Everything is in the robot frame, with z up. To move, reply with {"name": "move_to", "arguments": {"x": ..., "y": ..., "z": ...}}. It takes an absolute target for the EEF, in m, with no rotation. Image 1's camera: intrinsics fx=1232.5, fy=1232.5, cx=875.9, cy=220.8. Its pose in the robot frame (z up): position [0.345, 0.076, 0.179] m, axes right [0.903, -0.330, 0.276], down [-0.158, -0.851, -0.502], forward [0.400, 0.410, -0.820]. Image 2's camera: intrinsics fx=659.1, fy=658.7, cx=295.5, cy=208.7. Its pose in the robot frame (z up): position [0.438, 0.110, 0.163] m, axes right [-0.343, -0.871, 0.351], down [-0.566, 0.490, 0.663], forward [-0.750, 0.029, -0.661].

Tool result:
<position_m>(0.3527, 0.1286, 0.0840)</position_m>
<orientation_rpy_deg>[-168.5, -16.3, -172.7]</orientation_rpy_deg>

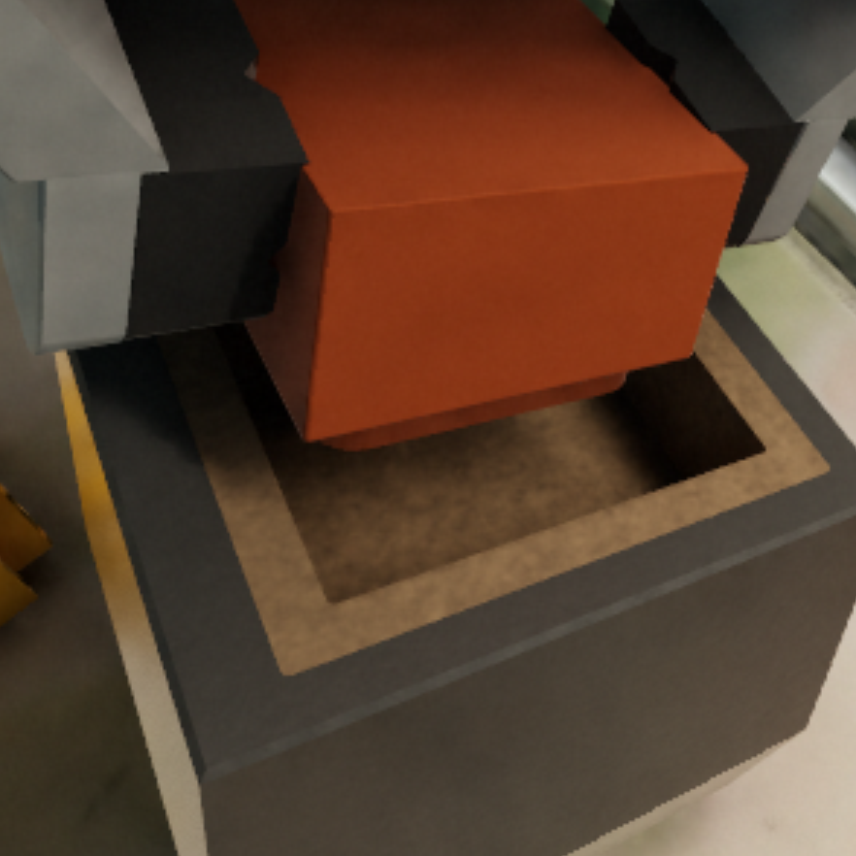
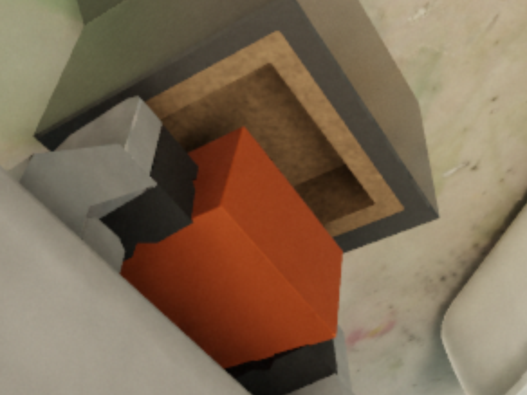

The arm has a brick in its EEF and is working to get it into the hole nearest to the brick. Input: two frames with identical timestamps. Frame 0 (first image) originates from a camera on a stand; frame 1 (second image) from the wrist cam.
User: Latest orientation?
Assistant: [-168.5, -16.3, -172.7]
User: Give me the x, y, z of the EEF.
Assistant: (0.3527, 0.1286, 0.0840)
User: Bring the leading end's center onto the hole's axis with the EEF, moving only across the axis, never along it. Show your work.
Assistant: Now at (0.3527, 0.1286, 0.0840)
Move by (0.0037, -0.0038, 0.0010)
x: 0.3527 + 0.0037 = 0.3564
y: 0.1286 - 0.0038 = 0.1248
z: 0.0840 + 0.0010 = 0.0850
So: {"name": "move_to", "arguments": {"x": 0.3564, "y": 0.1248, "z": 0.0850}}
